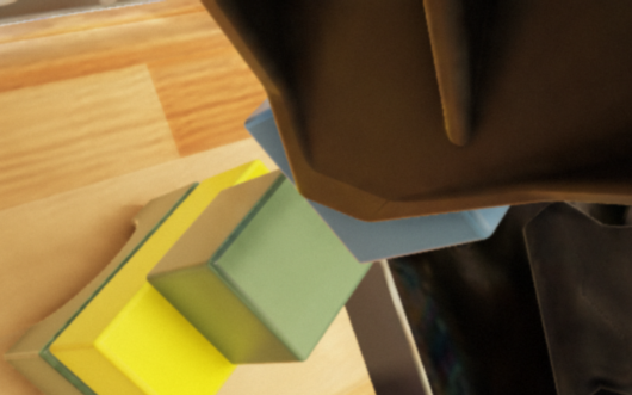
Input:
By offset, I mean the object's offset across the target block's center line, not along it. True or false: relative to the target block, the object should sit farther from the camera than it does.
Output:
True
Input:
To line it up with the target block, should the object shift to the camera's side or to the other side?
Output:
the other side
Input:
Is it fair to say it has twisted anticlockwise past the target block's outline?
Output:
No
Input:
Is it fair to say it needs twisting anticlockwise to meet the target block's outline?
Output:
Yes
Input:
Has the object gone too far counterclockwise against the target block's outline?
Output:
No
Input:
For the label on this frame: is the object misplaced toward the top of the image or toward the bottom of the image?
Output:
Top
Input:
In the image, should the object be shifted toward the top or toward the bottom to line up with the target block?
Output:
Toward the bottom
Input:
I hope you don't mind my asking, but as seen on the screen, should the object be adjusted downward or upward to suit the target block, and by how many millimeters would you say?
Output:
Downward, 18.3 mm
